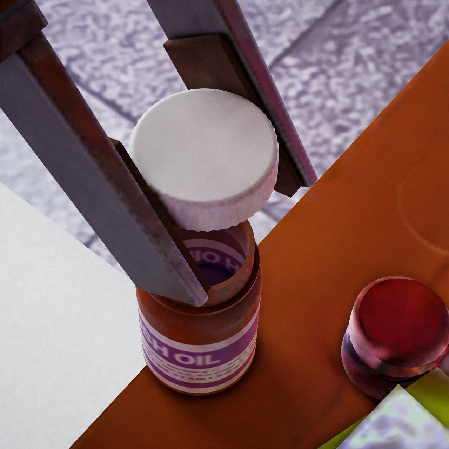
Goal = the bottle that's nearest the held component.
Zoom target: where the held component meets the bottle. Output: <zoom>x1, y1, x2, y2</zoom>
<zoom>60, 70, 330, 340</zoom>
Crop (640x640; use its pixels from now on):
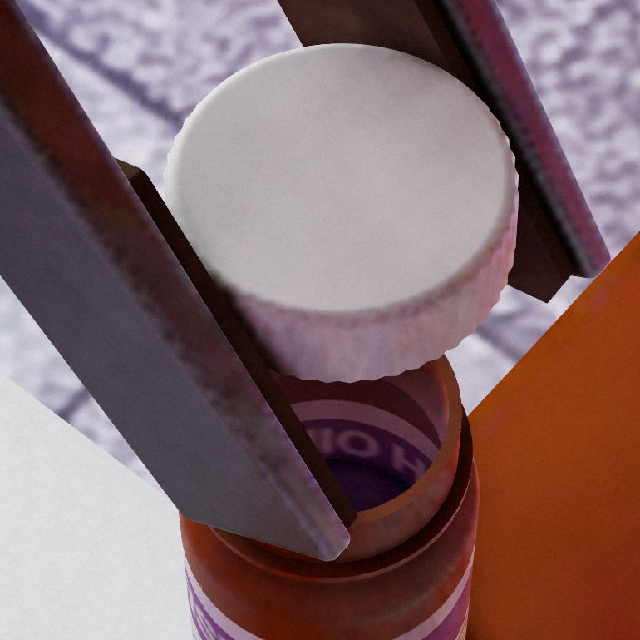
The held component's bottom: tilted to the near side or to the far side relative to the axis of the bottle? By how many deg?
2° to the near side
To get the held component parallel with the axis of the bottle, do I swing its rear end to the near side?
yes
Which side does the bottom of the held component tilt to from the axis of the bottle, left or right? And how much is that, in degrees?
1° right
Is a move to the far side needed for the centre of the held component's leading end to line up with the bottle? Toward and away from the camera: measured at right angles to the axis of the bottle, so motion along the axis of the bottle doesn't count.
no
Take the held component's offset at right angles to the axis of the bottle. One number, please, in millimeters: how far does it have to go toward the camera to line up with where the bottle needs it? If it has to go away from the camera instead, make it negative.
+3 mm
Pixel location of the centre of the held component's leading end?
[342, 237]
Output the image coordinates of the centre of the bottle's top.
[328, 408]
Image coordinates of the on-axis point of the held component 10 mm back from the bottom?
[340, 180]
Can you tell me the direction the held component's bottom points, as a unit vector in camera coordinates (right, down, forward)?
[0.00, 0.54, 0.84]
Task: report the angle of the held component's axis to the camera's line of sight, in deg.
36
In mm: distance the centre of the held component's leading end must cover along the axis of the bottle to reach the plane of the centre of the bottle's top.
30 mm
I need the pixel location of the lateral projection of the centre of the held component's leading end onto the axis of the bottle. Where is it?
[327, 263]
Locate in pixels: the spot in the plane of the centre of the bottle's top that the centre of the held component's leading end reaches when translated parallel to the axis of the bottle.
[341, 383]
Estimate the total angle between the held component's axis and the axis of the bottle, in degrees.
2
